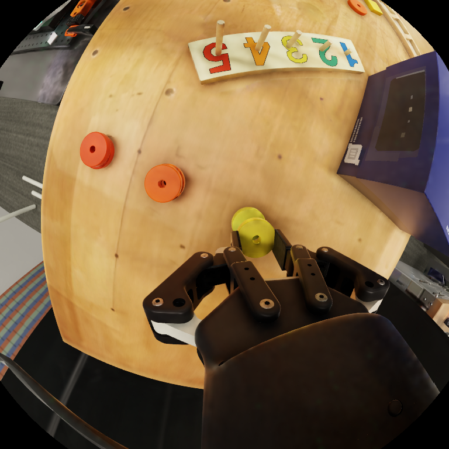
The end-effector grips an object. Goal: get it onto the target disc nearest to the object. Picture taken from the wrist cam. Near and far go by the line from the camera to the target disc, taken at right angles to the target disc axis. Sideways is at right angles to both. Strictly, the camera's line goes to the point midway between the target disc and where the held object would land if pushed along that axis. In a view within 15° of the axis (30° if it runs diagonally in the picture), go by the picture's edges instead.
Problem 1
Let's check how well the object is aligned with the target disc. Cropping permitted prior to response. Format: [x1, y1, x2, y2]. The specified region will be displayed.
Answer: [210, 170, 310, 270]
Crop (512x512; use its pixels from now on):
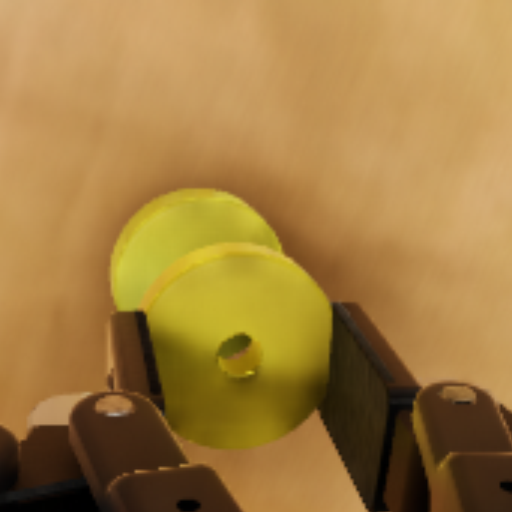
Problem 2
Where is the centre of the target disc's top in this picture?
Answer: (202, 284)
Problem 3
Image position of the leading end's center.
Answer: (230, 339)
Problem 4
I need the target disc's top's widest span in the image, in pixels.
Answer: 176 px
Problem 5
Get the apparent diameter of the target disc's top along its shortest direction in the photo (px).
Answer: 164 px
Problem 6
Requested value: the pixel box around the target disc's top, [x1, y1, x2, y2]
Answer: [115, 197, 286, 365]
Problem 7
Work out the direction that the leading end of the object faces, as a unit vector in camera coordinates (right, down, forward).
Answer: [-0.01, -0.24, 0.97]
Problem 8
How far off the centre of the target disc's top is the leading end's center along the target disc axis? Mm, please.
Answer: 21.7 mm
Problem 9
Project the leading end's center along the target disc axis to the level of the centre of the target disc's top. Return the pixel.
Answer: (207, 300)
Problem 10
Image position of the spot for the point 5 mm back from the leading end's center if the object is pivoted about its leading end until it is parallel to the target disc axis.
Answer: (236, 349)
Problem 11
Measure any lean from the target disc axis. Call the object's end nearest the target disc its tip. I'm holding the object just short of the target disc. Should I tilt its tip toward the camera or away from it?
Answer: Toward the camera.
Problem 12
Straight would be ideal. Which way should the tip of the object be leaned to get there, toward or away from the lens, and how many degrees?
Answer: Toward the lens, 5.3°
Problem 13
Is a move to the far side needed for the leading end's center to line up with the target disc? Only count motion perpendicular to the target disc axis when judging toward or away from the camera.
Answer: no
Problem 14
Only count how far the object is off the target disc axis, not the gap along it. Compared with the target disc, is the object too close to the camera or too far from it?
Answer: Too far
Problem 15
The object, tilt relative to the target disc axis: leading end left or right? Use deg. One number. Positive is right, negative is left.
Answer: 0.4
